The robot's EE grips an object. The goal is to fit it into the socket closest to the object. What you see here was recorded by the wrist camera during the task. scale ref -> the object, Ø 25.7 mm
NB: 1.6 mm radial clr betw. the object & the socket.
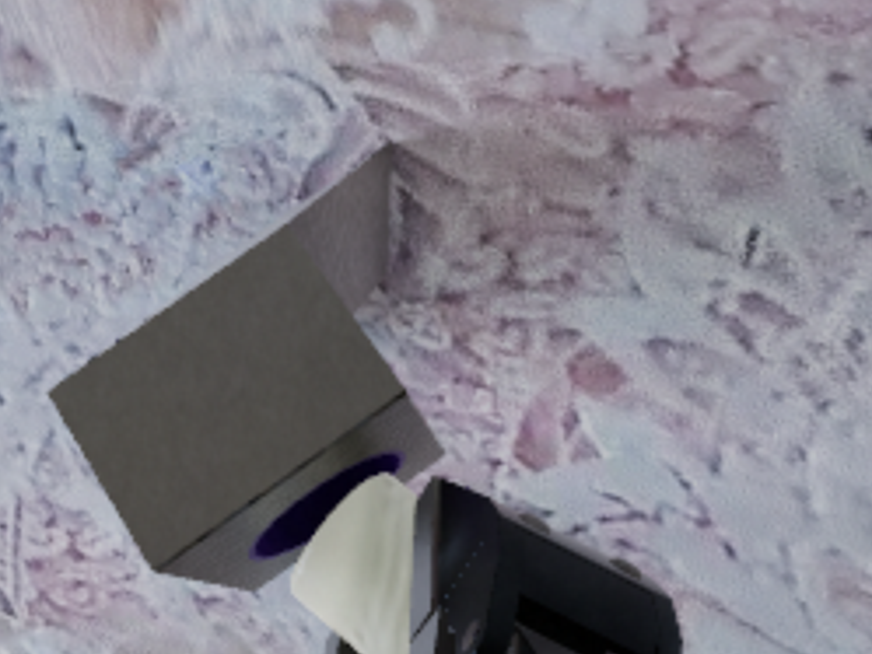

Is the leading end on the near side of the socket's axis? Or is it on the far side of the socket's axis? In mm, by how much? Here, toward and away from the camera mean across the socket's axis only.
Hard to tell from this view: probably between 6.0 mm to the near side and 5.0 mm to the far side. A closer look or another angle would help.
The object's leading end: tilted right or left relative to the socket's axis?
left
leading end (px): (337, 529)
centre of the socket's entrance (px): (328, 506)
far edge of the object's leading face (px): (347, 543)
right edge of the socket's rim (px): (399, 457)
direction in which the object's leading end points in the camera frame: [-0.77, -0.58, 0.27]
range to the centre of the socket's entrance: 18.6 cm
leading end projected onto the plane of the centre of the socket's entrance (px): (325, 511)
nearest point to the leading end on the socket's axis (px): (340, 524)
